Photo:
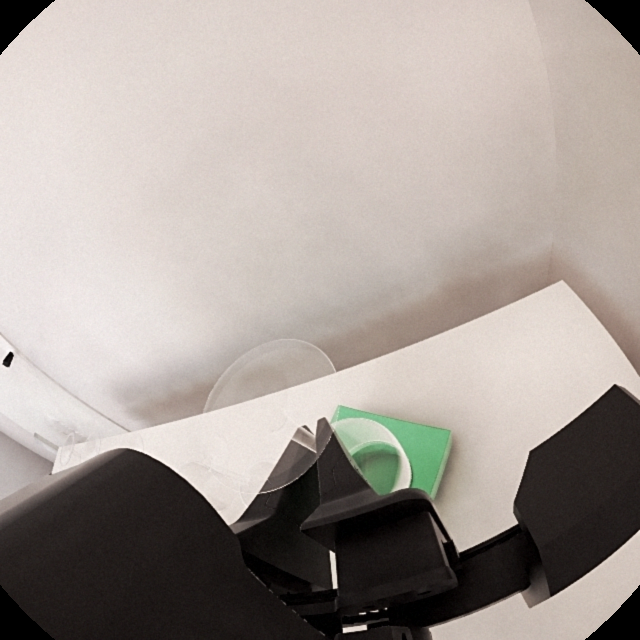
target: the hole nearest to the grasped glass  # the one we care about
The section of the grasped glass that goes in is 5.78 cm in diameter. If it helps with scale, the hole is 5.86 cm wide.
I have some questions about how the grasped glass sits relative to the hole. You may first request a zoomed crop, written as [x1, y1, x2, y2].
[230, 370, 460, 600]
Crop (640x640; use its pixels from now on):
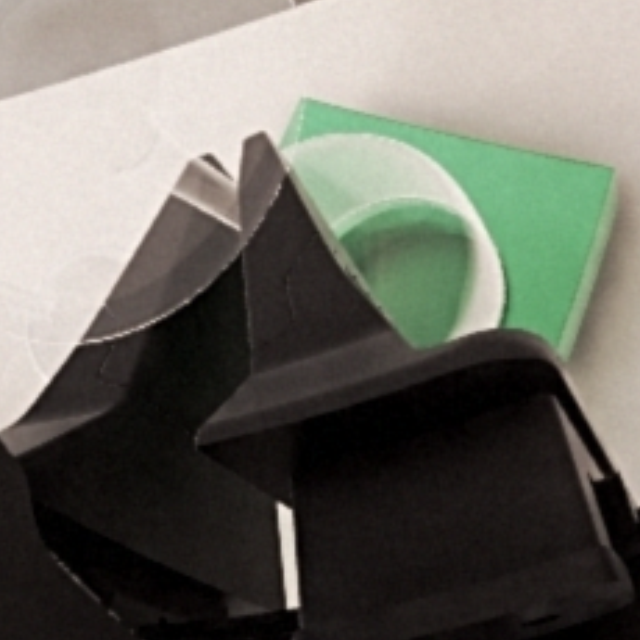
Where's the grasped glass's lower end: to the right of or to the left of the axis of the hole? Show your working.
Leading end at [399, 297], hole at [405, 302]
Gap along the axis ≈ 23.7 mm
Pushed straight in, it lands at [420, 310]
Its miss has a component of 15.1 px right
Scale that way ≈ 3.51 px/mm
Offset = 15.1 / 3.51 = 4.3 mm
=> right
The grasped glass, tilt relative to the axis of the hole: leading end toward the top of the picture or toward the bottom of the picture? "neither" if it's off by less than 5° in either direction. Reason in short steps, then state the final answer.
Leading end at [399, 297]
50 mm back along its center line: [331, 260]
If it were straight, that would be at [334, 257]
The difference has a component of 2.8 px toward the bottom of the picture
At about 4.7 px/mm, that's 2.8 / 4.7 = 0.6 mm
Its back end leans asin(0.6 / 50) = 1° that way, so its leading end points toward the top of the picture
=> neither
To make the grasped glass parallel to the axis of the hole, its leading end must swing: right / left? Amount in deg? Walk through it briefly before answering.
Leading end at [399, 297]
50 mm back along its center line: [331, 260]
If it were straight, that would be at [334, 257]
The difference has a component of 3.1 px left
At about 4.82 px/mm, that's 3.1 / 4.82 = 0.6 mm
Its back end leans asin(0.6 / 50) = 1° that way, so its leading end points right
=> left, 1°
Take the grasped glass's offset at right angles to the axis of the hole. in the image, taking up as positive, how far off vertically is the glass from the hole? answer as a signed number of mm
-3.1 mm
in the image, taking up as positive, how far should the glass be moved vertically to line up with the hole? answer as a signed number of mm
+3.1 mm
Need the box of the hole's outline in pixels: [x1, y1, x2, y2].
[308, 206, 509, 402]
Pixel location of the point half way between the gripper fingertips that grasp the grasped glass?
[239, 165]
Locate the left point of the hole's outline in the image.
[307, 314]
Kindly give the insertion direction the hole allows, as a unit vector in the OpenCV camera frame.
[0.41, 0.62, 0.66]
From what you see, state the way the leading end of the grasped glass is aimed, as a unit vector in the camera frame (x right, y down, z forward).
[0.43, 0.61, 0.67]
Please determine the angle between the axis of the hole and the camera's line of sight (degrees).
17°
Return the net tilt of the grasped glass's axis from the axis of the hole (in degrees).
1°
